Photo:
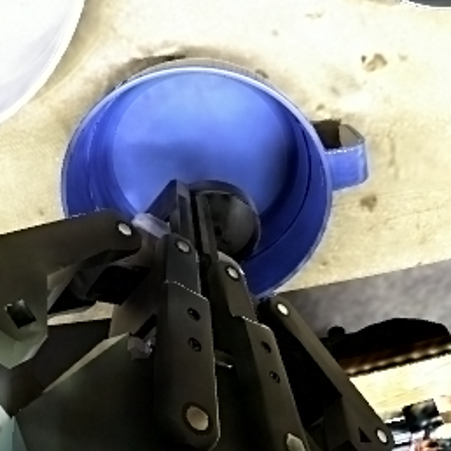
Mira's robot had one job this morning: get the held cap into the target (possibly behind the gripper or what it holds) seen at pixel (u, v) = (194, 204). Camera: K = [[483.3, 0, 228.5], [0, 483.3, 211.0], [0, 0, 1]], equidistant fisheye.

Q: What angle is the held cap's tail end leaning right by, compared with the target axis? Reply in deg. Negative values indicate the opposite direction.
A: 6
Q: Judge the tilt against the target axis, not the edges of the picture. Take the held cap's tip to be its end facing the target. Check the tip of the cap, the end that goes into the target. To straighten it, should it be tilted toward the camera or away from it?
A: Away from it
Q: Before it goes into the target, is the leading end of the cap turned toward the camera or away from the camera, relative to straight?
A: toward
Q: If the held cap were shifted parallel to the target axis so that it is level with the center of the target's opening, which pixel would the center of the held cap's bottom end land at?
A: (207, 214)
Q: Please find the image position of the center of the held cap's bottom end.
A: (207, 222)
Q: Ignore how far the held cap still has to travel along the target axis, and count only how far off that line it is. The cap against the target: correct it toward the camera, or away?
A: toward the camera
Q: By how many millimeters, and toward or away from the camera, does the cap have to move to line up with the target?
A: 4.1 mm toward the camera.
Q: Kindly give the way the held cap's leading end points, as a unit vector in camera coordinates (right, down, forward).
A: [-0.12, -0.56, 0.82]
